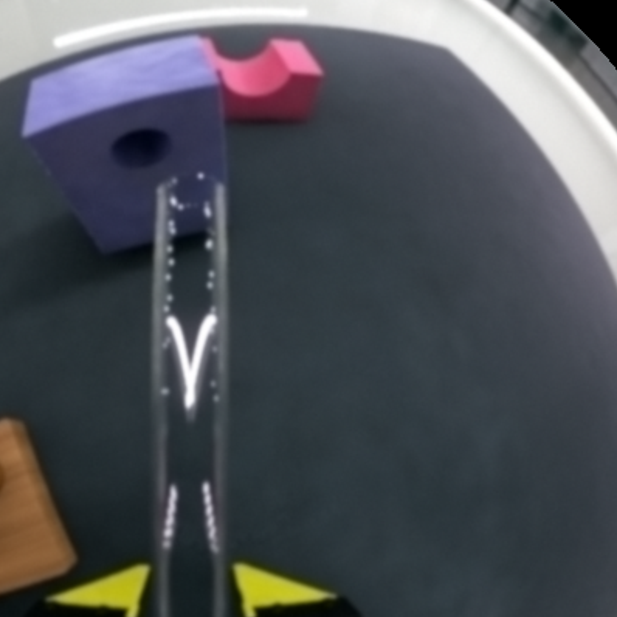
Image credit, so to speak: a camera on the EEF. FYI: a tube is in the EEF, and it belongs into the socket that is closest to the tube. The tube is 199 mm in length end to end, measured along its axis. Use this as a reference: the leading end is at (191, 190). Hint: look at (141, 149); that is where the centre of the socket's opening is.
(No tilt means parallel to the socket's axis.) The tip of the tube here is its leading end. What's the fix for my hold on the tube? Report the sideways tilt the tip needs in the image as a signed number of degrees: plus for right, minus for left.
-10°

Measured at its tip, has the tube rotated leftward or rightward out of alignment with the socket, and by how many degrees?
Rightward, 10°

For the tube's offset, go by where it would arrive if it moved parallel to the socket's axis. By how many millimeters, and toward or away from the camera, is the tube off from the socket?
7.0 mm away from the camera.

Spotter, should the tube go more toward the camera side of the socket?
Yes
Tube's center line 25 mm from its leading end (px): (190, 254)
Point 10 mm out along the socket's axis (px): (144, 169)

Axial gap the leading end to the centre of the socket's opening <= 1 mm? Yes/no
No
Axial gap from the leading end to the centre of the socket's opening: 17.0 mm
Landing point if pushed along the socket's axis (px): (182, 155)
